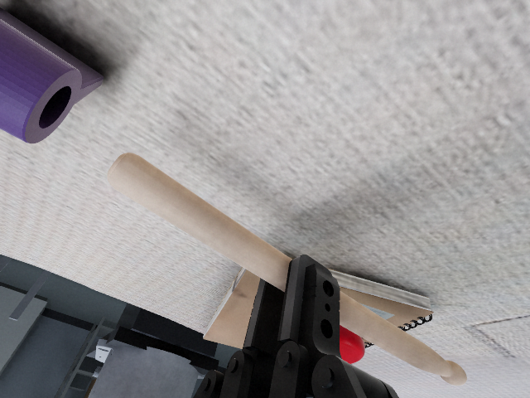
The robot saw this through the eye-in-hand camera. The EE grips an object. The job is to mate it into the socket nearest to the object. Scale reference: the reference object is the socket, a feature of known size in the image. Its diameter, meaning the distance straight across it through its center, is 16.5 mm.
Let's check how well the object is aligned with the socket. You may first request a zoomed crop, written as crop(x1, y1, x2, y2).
crop(0, 0, 330, 330)
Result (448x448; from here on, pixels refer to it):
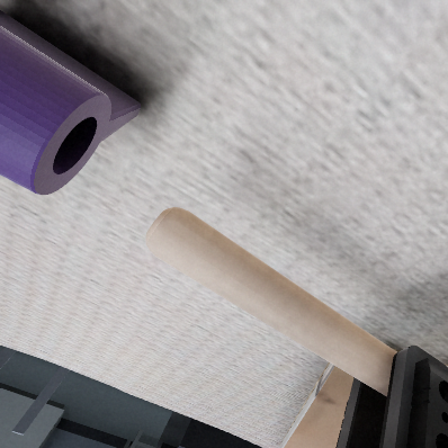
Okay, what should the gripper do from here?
Swing the object's rear end 3° toward the top of the picture, pivoting on its leading end. Move the object 6.8 mm toward the top of the picture. Then guide it straight in.
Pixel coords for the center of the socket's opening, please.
(75, 145)
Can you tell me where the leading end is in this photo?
(155, 222)
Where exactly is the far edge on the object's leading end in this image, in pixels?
(158, 223)
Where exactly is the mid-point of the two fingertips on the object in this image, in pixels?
(401, 387)
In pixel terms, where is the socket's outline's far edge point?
(85, 152)
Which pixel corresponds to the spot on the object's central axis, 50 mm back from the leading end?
(307, 317)
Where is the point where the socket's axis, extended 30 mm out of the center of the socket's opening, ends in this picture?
(191, 213)
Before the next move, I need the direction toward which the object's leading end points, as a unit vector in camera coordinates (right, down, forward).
[-0.76, -0.55, -0.35]
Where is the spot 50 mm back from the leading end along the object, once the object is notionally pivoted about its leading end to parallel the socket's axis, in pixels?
(311, 309)
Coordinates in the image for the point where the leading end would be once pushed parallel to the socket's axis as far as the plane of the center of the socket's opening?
(60, 169)
